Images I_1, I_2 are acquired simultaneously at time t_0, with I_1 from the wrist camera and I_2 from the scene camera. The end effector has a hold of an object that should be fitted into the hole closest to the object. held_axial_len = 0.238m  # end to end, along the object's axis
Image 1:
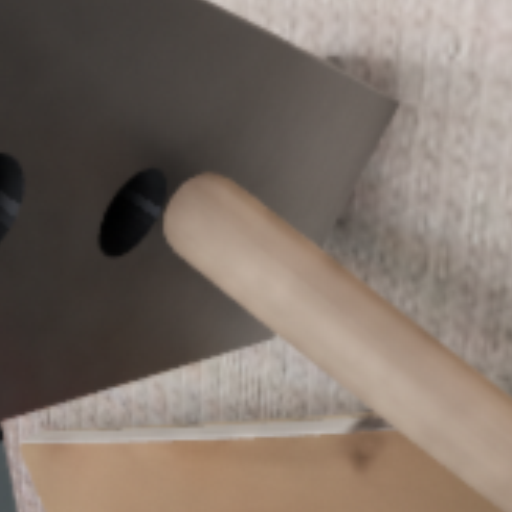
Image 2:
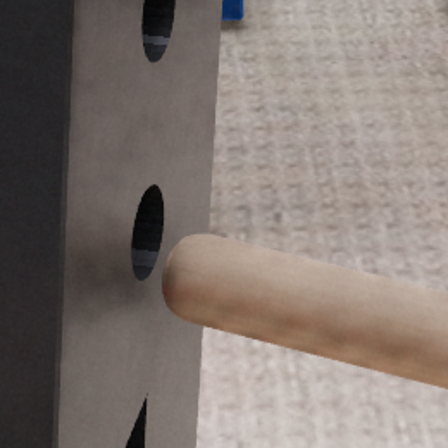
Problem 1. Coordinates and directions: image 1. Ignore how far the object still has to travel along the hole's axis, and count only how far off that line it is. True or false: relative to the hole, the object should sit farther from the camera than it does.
False

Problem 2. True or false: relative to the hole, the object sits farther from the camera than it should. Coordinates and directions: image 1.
True

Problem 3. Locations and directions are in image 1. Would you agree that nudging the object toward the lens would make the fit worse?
No

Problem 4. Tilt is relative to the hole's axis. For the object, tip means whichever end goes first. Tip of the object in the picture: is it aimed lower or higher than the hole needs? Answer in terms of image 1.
higher

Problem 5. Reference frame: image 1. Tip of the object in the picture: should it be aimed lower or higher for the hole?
lower

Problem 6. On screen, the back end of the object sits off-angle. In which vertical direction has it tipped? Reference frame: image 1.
Down

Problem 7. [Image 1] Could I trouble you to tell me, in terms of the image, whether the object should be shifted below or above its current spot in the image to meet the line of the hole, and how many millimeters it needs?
Below, 6 mm

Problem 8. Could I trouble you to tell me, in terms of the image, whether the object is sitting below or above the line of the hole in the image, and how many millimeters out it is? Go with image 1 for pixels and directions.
Above, 6 mm

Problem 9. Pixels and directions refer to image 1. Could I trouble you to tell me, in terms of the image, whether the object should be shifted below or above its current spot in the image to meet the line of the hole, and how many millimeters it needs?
Below, 6 mm

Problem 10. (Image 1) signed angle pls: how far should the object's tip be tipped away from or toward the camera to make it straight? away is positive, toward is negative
+5°
